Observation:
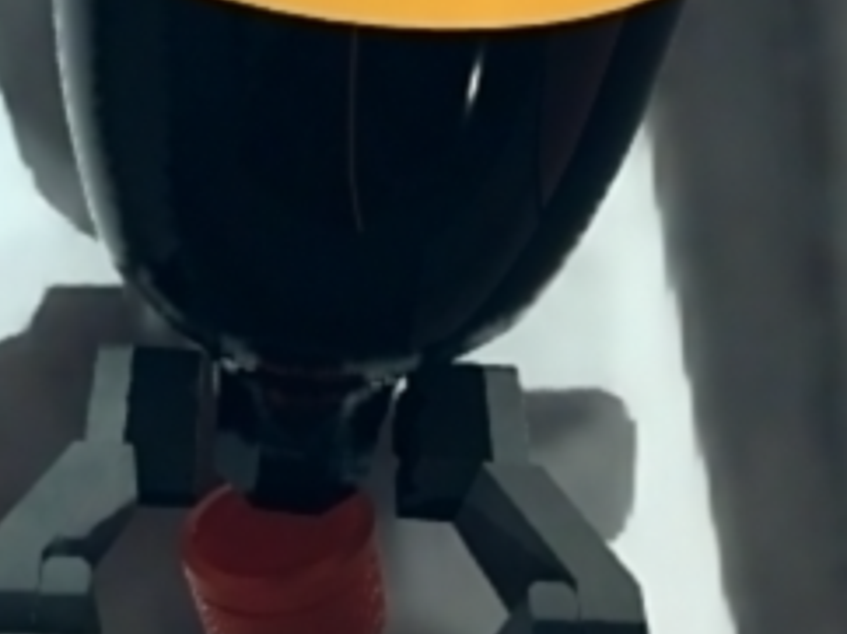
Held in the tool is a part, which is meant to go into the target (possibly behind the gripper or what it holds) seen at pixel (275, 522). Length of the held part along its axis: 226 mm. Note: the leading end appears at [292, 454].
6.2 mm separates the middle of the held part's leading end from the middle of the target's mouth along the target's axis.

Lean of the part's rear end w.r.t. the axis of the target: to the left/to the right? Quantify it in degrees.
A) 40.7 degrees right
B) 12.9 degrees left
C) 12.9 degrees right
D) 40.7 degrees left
C
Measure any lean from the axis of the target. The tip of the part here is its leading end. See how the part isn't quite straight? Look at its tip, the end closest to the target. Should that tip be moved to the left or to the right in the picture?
Right
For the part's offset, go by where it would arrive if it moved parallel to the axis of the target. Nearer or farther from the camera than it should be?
farther
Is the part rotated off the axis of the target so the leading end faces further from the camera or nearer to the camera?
Further
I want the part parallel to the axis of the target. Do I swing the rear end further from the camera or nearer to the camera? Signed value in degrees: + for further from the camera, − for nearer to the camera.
16.4
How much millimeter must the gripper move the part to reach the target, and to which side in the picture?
4.7 mm to the left
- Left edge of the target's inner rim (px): [192, 540]
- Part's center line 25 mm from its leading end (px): [309, 333]
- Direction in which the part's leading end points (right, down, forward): [-0.05, 0.67, 0.74]
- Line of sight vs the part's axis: 42.5 degrees
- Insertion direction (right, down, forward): [0.20, 0.82, 0.53]
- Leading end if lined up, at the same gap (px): [267, 489]
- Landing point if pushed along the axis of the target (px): [298, 487]
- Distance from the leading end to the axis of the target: 9.2 mm
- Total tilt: 20.8 degrees
